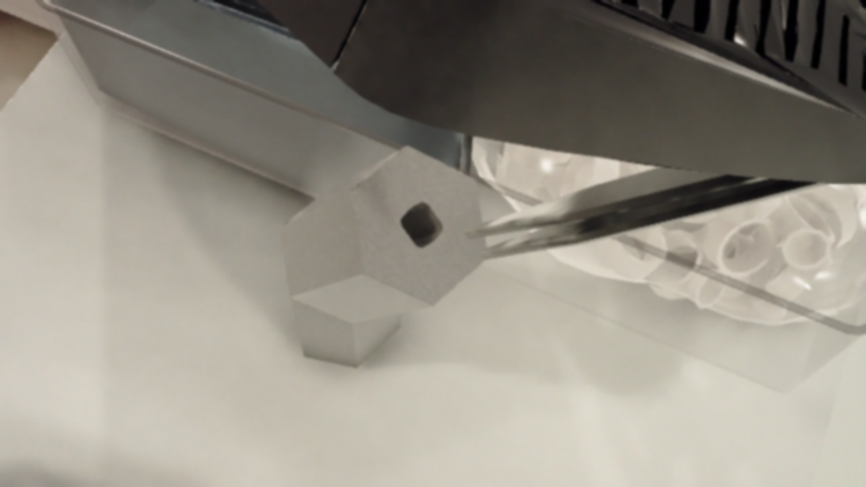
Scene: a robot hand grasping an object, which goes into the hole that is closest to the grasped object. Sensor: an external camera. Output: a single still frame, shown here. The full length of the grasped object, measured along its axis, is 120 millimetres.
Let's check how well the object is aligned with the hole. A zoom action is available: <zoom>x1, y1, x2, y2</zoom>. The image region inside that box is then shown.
<zoom>310, 110, 560, 360</zoom>
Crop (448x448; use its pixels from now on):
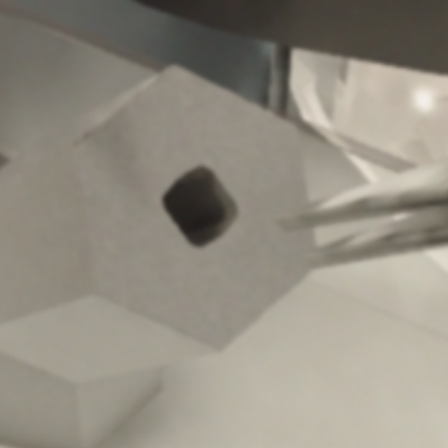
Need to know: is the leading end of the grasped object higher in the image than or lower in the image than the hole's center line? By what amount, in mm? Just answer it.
7 mm lower
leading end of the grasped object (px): [296, 241]
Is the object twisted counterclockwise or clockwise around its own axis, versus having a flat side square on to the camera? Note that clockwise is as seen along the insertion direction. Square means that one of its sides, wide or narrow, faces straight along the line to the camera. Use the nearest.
counterclockwise
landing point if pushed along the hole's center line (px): [165, 281]
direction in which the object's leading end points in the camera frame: [-0.44, 0.13, 0.89]
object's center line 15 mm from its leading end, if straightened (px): [372, 218]
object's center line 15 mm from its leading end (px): [372, 221]
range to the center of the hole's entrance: 22.0 cm
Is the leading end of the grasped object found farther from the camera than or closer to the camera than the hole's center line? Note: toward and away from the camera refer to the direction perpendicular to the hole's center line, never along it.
closer
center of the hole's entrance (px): [200, 206]
